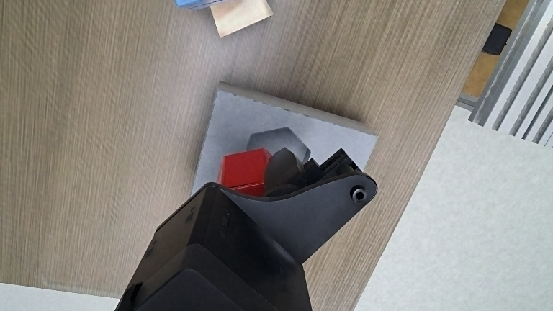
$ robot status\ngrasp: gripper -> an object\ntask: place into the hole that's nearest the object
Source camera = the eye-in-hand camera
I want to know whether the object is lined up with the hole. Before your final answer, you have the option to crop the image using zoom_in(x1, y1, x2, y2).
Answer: zoom_in(150, 30, 340, 220)
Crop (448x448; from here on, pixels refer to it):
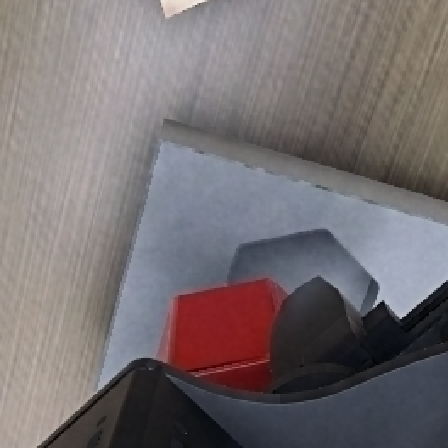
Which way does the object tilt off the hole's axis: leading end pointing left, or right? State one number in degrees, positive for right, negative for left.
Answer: 0
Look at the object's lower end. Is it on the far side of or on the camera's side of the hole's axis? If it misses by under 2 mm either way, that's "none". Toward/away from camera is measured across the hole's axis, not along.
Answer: none
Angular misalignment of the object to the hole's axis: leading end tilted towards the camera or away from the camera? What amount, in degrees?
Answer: 0 degrees
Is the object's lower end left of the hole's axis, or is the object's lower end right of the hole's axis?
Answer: left
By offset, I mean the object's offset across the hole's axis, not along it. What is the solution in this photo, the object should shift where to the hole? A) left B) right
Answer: B
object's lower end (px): [241, 361]
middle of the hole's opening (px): [297, 306]
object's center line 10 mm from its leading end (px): [243, 380]
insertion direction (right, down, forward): [-0.11, -0.37, 0.92]
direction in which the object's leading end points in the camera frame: [-0.11, -0.37, 0.92]
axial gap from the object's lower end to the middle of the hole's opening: 24.9 mm
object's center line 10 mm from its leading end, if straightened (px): [243, 380]
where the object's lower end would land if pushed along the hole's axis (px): [237, 319]
